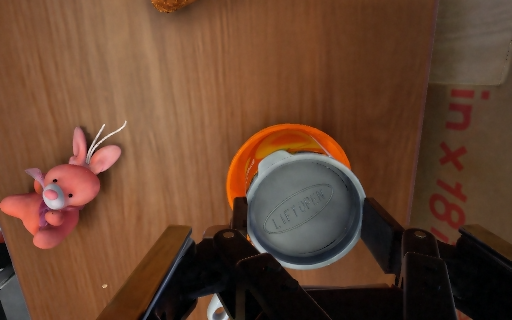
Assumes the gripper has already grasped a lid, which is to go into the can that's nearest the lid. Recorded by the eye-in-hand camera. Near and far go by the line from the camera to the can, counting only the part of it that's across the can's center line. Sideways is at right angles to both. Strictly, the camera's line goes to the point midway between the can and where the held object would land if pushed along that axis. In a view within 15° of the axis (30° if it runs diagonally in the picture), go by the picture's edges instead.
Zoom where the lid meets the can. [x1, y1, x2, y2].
[230, 140, 400, 310]
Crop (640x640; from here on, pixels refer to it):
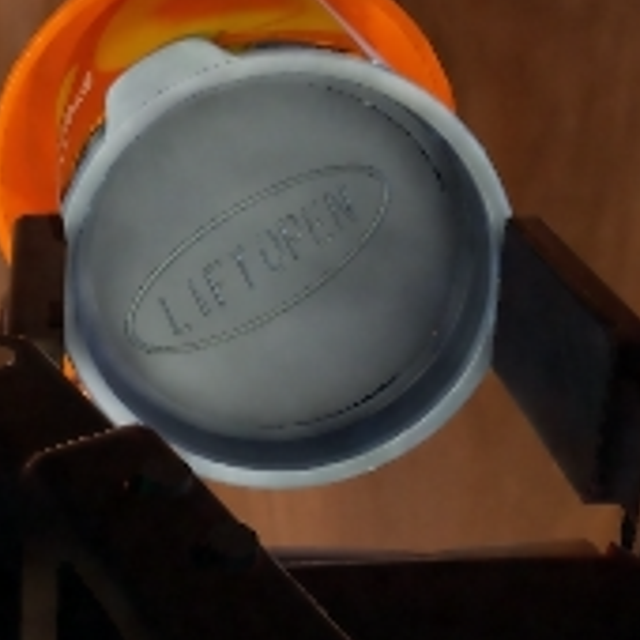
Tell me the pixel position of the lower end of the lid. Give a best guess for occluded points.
(272, 256)
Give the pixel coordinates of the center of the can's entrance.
(258, 225)
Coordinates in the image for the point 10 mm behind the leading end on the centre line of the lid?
(285, 282)
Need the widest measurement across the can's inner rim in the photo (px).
388
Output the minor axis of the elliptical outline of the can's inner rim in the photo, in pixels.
345
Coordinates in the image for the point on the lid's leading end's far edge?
(342, 425)
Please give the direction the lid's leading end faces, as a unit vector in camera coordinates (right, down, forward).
[-0.03, -0.20, 0.98]
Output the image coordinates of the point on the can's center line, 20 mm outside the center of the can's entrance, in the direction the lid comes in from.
(282, 284)
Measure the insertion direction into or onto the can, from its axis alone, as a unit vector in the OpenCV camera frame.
[-0.04, -0.30, 0.95]
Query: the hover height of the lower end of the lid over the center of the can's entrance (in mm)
12
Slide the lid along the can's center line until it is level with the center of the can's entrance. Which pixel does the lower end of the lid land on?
(258, 222)
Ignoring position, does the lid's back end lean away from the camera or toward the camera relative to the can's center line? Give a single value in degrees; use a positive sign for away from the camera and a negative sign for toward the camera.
-5.7
